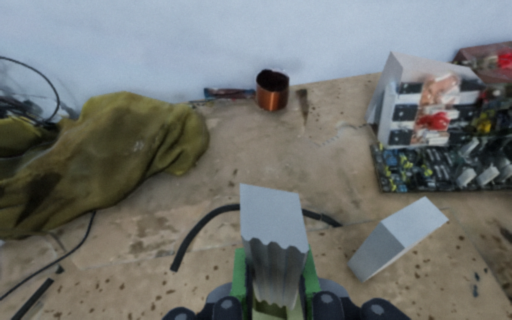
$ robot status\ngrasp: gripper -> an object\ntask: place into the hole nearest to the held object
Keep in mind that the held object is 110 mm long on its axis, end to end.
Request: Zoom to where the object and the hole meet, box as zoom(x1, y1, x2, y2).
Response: zoom(180, 170, 330, 320)
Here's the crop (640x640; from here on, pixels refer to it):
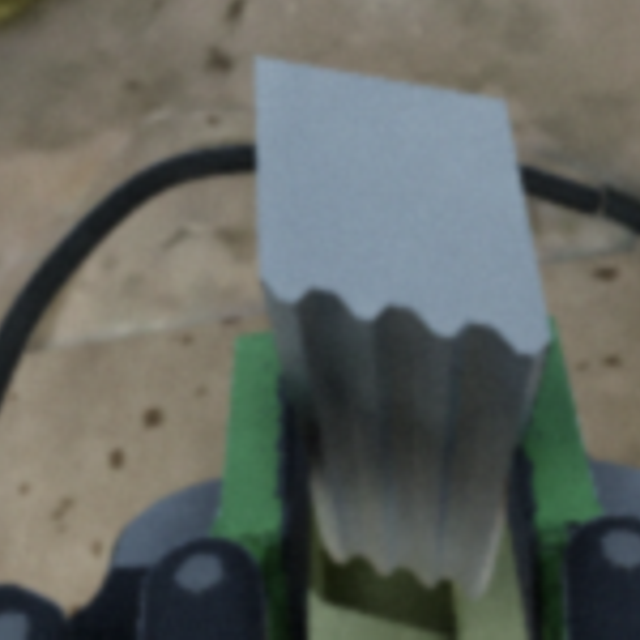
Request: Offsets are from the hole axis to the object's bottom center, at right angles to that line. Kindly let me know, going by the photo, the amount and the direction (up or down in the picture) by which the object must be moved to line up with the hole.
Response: Down, 3.3 mm
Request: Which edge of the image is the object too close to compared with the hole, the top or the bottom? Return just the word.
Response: top
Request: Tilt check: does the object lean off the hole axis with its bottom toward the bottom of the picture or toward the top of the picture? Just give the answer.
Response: down
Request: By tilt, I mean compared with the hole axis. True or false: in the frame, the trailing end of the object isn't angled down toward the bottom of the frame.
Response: True
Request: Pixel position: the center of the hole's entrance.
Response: (378, 530)
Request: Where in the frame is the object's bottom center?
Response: (395, 490)
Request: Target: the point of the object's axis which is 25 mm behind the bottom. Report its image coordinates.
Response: (394, 447)
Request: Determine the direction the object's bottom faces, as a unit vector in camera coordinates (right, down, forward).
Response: [0.06, 0.65, 0.76]
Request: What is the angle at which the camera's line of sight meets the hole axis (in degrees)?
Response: 9
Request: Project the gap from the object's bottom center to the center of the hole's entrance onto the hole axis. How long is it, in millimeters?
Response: Unclear from nearly end-on: about 15 to 40 mm. A side view would help.
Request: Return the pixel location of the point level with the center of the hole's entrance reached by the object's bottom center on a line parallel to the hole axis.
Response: (397, 511)
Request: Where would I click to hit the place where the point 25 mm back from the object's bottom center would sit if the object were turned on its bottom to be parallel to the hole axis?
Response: (392, 459)
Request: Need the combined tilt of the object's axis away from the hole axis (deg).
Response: 4
